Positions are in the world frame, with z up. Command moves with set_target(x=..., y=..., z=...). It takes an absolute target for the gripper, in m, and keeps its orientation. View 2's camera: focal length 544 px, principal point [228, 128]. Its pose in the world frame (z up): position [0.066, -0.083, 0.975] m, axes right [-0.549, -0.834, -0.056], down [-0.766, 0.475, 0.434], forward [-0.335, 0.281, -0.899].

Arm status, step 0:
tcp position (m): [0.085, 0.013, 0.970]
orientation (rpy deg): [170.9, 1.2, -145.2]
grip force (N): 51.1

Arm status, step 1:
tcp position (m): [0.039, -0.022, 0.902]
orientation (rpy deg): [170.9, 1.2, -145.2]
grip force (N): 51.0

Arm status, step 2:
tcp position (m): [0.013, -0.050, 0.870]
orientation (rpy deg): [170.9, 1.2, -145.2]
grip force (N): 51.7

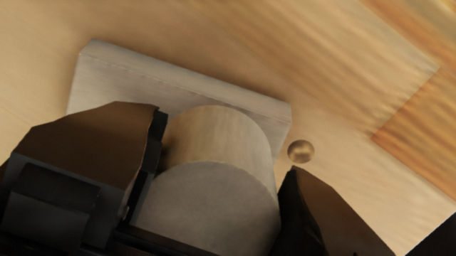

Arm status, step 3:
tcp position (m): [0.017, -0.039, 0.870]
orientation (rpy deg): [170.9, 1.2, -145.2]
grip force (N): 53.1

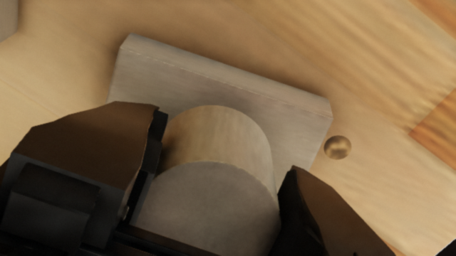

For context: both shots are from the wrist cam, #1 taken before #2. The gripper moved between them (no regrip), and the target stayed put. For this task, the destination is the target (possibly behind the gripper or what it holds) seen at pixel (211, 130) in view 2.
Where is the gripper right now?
[0.017, -0.039, 0.870]
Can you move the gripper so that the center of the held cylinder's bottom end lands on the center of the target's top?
set_target(x=0.018, y=-0.038, z=0.854)
